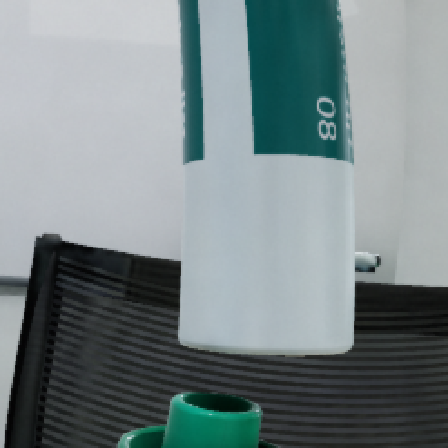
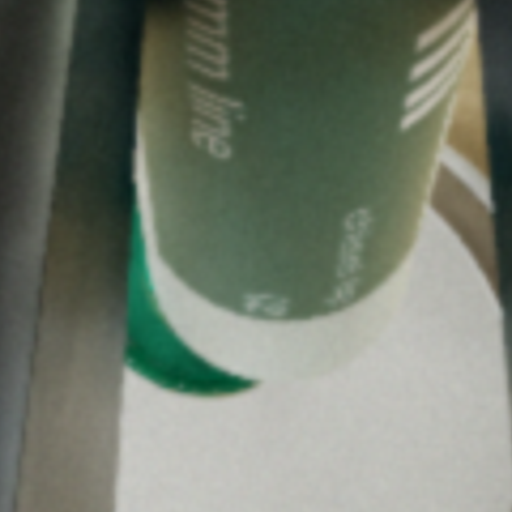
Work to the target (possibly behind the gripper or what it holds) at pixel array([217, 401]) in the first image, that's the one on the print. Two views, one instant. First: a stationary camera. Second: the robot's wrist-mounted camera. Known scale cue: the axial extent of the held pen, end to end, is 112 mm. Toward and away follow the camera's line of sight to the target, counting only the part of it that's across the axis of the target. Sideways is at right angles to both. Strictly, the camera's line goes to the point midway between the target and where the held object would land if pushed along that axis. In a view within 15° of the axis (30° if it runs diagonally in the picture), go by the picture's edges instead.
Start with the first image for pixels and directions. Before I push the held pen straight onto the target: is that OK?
Not yet. Swing the held pen's back end 5° right and 4° towards the camera, pivoting on its bottom. Shift the held pen 4.0 mm left and 3.5 mm towards the camera. Then slide it straight on.

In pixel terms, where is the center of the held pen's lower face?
(265, 347)

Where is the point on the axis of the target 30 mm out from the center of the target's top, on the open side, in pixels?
(246, 90)

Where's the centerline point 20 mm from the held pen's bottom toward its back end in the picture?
(267, 146)

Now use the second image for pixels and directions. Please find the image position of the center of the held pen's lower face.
(278, 250)

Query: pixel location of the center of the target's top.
(204, 254)

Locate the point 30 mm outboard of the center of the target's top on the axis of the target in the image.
(192, 174)

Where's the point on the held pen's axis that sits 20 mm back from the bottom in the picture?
(283, 161)

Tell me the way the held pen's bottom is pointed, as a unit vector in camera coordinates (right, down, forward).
[-0.01, 0.48, 0.88]

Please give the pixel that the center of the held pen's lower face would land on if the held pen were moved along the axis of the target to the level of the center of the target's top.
(277, 262)

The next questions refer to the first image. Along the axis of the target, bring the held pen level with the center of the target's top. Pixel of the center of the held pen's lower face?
(257, 399)
